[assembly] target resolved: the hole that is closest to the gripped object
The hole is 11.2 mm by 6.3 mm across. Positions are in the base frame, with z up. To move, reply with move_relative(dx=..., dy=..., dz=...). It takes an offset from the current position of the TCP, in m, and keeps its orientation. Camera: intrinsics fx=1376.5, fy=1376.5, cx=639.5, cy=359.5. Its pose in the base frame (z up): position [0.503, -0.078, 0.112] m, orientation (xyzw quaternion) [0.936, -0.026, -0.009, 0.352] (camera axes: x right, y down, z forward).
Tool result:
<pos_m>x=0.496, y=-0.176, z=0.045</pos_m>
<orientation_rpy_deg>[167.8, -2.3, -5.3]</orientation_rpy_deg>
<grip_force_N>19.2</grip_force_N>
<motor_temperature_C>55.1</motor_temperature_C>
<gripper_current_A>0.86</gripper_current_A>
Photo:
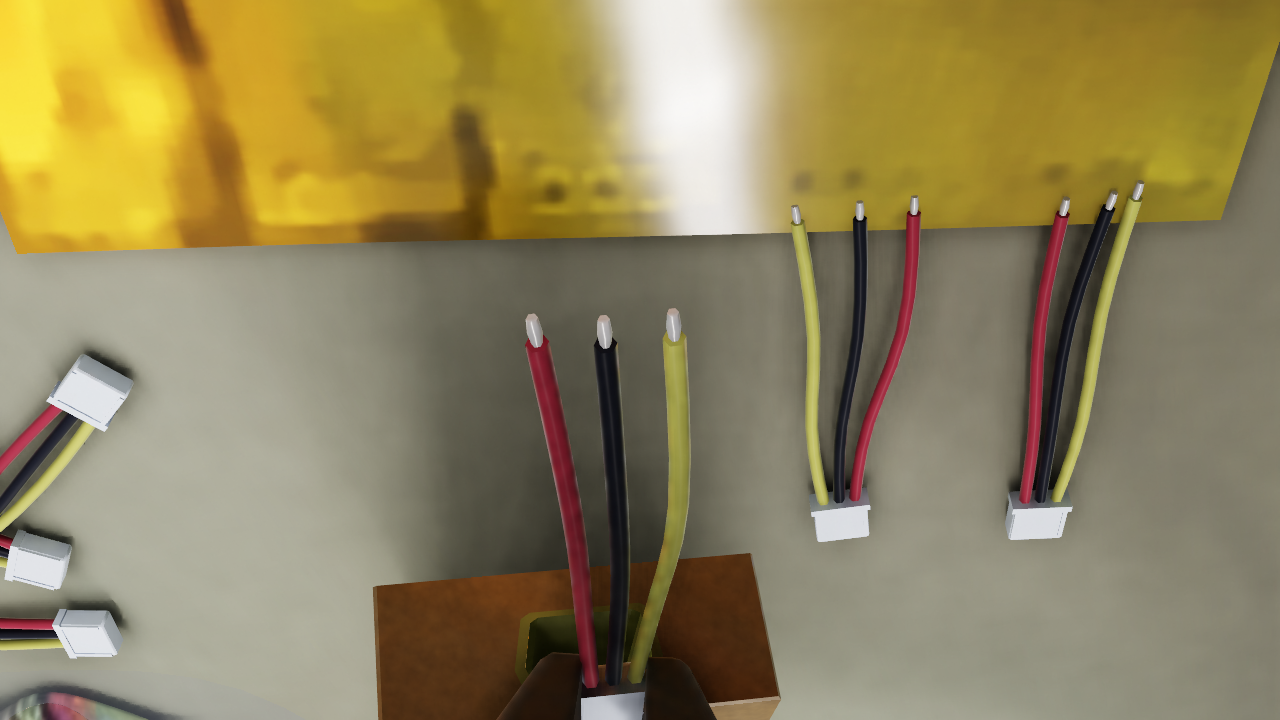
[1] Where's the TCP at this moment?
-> x=0.496, y=-0.176, z=0.045
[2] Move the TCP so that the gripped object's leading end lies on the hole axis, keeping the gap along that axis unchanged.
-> move_relative(dx=-0.002, dy=0.002, dz=-0.005)
